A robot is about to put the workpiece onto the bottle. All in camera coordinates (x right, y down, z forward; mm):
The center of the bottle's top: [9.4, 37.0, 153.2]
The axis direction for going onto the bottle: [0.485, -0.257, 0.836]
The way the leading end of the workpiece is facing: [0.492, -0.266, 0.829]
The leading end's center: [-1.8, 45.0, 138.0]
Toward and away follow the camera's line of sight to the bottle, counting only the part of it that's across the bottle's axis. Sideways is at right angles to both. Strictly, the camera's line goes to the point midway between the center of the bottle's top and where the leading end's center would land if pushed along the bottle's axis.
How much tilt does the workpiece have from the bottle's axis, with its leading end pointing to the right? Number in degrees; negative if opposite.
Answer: 0

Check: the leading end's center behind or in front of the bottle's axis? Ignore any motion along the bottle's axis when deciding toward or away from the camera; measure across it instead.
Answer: behind

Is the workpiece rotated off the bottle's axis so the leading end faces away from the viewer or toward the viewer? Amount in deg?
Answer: 1° toward
